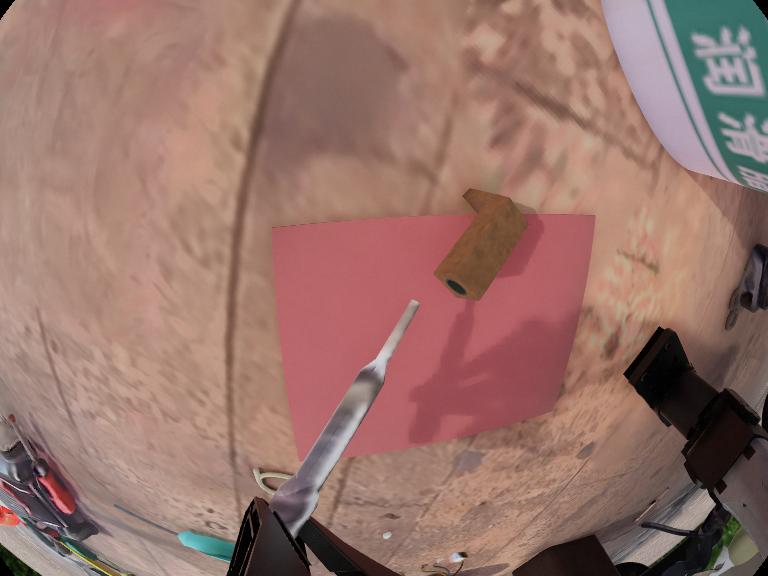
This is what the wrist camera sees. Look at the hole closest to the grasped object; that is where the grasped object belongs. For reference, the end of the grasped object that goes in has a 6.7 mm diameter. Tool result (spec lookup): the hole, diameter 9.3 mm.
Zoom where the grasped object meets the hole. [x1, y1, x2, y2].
[340, 240, 500, 400]
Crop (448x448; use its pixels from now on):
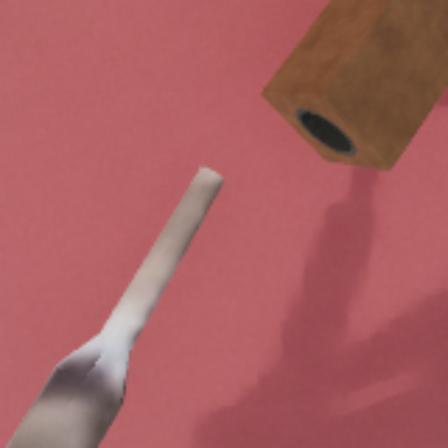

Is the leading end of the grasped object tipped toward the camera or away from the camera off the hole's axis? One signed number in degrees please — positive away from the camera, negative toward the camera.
-1
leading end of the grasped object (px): (212, 173)
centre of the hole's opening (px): (325, 132)
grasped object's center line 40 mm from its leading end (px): (72, 414)

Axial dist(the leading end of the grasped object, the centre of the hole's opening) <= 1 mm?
no
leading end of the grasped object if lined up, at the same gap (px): (266, 214)
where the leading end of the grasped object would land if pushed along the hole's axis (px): (273, 93)
